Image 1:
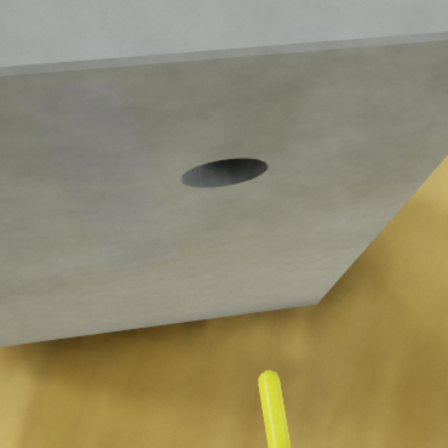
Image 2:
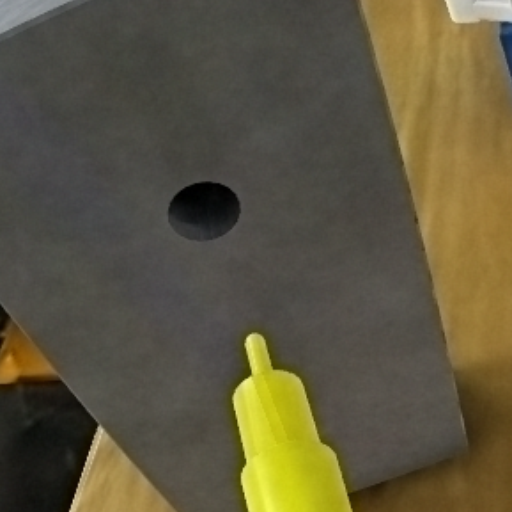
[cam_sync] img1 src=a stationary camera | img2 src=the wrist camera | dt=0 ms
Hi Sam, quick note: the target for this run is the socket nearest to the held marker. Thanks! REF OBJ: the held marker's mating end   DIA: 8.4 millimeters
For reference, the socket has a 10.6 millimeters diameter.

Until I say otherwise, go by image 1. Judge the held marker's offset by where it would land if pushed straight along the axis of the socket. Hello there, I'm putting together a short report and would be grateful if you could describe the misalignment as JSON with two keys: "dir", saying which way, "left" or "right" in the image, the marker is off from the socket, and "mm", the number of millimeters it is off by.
{"dir": "right", "mm": 1.6}

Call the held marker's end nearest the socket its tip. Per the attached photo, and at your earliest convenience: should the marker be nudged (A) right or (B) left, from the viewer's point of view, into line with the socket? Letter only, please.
B

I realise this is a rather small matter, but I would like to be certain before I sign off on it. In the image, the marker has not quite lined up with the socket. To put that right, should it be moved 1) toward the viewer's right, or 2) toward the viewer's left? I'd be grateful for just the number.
2

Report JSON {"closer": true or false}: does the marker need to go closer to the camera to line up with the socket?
{"closer": true}

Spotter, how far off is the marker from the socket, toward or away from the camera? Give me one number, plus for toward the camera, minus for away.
-4.2 mm
